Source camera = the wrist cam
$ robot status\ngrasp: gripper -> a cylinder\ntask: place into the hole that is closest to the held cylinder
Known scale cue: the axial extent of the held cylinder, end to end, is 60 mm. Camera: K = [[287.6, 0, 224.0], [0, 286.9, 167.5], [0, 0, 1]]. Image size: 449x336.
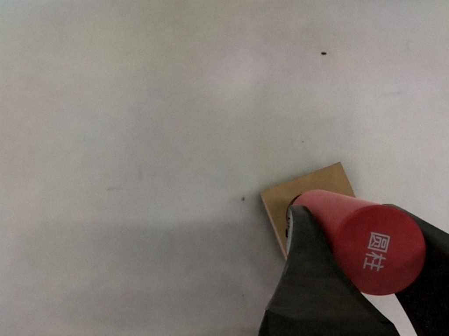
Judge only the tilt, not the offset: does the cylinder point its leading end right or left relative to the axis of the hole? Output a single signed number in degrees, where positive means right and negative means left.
-4
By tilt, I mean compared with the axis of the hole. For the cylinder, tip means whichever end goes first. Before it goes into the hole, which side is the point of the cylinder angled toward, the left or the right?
It's angled toward the left.
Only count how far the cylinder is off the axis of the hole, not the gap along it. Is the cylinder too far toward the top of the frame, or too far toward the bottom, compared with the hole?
Too far toward the top
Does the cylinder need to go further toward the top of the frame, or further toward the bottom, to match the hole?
Further toward the bottom
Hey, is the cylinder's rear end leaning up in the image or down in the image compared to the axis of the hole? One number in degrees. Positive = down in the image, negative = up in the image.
+7
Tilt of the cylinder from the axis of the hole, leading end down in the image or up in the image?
Up
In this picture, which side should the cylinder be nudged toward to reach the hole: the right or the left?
It should be nudged toward the right.
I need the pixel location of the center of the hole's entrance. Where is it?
(311, 216)
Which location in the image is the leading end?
(317, 216)
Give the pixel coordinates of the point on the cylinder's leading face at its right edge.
(345, 216)
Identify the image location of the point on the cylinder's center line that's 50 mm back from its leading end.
(360, 243)
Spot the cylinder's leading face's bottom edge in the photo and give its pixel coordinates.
(317, 244)
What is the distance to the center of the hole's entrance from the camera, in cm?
18.7 cm
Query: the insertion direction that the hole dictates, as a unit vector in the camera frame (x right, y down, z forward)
[0.09, 0.10, 0.99]
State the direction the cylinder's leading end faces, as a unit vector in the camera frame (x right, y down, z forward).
[0.03, -0.02, 1.00]
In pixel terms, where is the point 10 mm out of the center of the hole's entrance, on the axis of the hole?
(314, 217)
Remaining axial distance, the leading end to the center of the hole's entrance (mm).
Unclear from nearly end-on: about 23 to 42 mm. A look from the side would help.
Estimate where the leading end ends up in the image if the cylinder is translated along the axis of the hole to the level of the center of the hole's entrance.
(307, 213)
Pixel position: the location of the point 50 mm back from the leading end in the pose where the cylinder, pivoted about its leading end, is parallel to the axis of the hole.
(350, 226)
